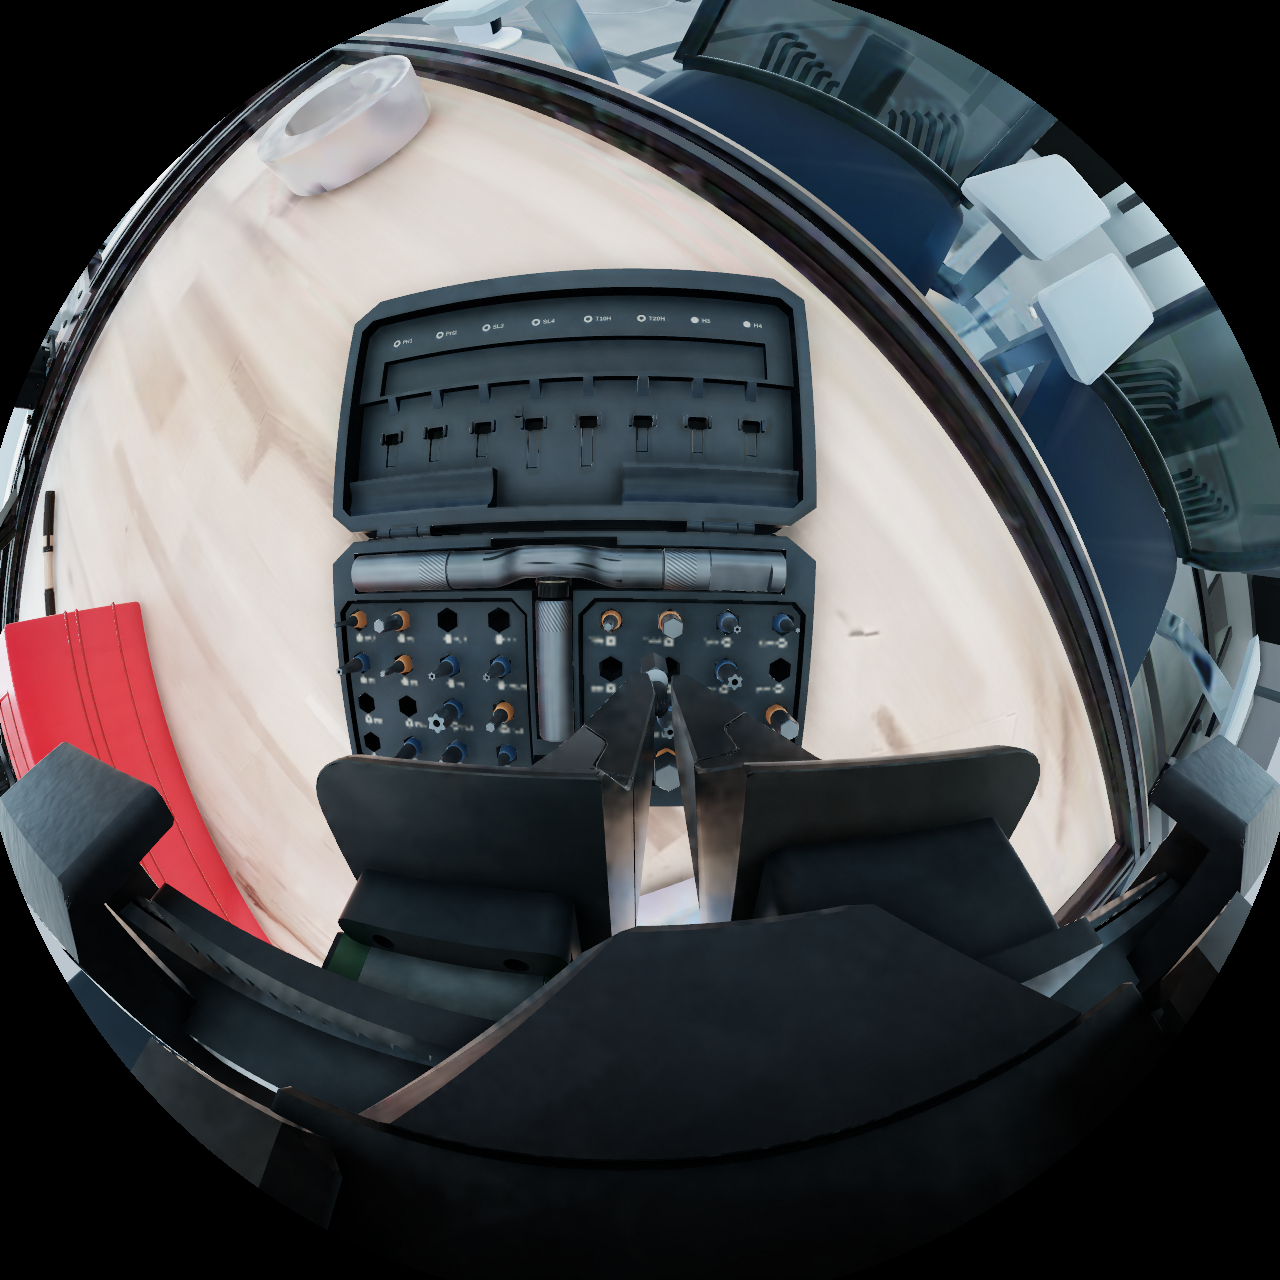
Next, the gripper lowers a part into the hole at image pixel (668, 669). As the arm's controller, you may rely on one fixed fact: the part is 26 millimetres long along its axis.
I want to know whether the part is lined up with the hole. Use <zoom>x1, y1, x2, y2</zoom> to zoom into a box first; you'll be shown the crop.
<zoom>570, 600, 710, 740</zoom>
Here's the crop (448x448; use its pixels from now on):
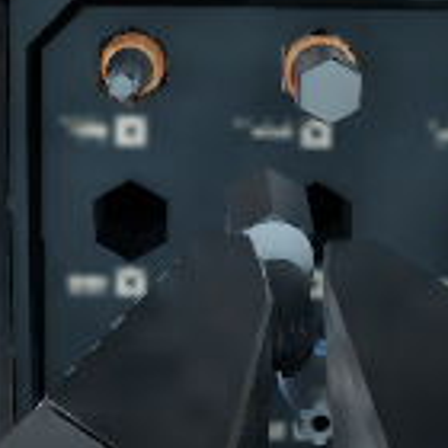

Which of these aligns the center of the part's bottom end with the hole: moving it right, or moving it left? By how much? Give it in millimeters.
right, 5.6 mm

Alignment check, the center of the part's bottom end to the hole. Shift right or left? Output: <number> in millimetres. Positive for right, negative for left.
5.6

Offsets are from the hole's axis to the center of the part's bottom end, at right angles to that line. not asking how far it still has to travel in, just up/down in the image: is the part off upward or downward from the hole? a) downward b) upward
b

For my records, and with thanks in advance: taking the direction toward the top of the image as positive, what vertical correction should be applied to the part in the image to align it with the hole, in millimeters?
-6.6 mm

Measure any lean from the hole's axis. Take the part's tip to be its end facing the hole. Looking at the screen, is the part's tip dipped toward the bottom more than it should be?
No

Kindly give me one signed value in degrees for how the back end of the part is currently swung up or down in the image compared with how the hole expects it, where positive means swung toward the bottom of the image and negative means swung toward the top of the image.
+12°
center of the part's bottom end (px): x=264, y=205
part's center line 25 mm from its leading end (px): x=287, y=360
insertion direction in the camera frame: [0.00, -0.16, 0.99]
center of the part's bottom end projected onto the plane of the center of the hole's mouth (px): x=258, y=156
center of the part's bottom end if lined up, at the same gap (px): x=332, y=283
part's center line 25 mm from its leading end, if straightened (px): x=274, y=288
